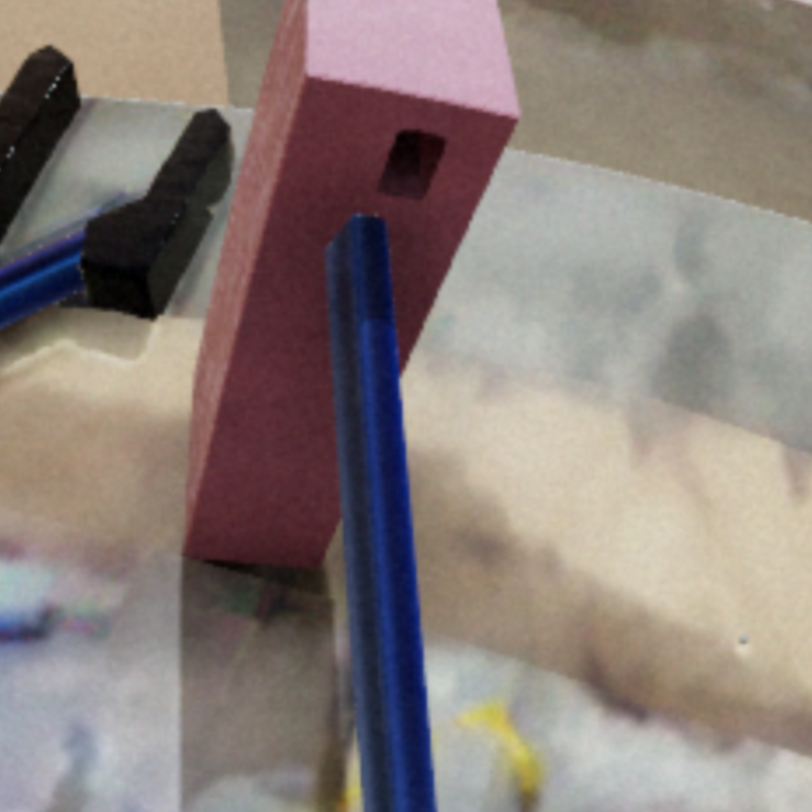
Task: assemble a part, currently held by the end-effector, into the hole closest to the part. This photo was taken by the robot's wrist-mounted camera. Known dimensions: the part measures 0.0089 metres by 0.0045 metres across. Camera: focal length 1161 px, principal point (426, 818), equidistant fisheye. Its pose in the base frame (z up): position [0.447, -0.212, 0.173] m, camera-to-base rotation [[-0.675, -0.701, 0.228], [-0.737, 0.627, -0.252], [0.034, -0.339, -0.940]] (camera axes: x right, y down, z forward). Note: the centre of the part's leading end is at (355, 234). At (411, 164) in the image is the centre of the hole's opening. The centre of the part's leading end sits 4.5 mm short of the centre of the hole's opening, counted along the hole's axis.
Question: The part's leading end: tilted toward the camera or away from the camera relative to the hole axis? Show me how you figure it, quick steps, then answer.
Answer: If it were straight, the part would be seen about 41° from end-on
It's seen about 55° from end-on
Its back end leans 55 - 41 = 14° away from the camera, so its leading end points toward the camera
So: Toward
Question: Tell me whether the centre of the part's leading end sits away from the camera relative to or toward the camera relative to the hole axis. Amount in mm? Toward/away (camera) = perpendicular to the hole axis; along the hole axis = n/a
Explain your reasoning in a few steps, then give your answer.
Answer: Leading end at (355, 234), hole at (411, 164)
Gap along the axis ≈ 4.5 mm
Pushed straight in, it lands at (354, 210)
Its miss has a component of 42.0 px away from the camera
Scale that way ≈ 6.37 px/mm
Offset = 42.0 / 6.37 = 6.6 mm
So: Away, 6.6 mm
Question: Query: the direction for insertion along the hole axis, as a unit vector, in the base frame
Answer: [0.78, -0.63, 0.00]
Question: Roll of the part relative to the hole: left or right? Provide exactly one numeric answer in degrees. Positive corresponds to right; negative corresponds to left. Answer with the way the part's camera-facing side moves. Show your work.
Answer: Across its leading end, its midline runs from (337, 231) to (373, 238)
Matched to the hole, that would run from (336, 233) to (374, 236)
So it's rolled about 9° right
So: +9
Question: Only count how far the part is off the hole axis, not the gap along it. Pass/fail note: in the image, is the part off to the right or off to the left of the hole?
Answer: Off to the left
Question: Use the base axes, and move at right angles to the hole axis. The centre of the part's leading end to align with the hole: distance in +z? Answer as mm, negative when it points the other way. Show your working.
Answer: Move right ≈ 6.9 mm, along [-0.63, -0.78, 0.05]
Move away from the camera ≈ -6.6 mm, along [-0.03, -0.04, -1.00]
z: 6.9 × 0.05 + -6.6 × -1.0 = 6.9 mm
So: +6.9
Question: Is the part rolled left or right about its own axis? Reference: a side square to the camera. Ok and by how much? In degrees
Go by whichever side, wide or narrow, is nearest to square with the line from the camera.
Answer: Right, 26°
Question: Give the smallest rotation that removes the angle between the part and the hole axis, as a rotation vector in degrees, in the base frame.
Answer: [9, 11, -2]
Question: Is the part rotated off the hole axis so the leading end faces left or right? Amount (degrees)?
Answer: Left, 1°
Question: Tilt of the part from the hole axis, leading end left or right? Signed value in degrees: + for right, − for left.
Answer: -1
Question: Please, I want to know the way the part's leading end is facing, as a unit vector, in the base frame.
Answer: [0.77, -0.59, 0.24]
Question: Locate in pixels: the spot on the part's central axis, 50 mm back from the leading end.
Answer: (386, 643)
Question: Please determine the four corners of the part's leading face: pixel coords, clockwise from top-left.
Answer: (353, 210), (389, 218), (357, 257), (322, 251)
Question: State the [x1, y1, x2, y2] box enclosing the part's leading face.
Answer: [322, 210, 389, 257]
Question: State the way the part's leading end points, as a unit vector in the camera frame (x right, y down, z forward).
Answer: [-0.08, -0.99, 0.10]
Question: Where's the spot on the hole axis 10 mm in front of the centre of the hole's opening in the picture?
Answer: (416, 219)
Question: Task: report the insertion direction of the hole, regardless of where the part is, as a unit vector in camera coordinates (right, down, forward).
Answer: [-0.06, -0.94, 0.34]
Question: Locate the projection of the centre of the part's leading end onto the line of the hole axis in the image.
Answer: (413, 188)
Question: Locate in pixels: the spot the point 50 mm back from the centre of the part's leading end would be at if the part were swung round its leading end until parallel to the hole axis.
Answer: (370, 596)
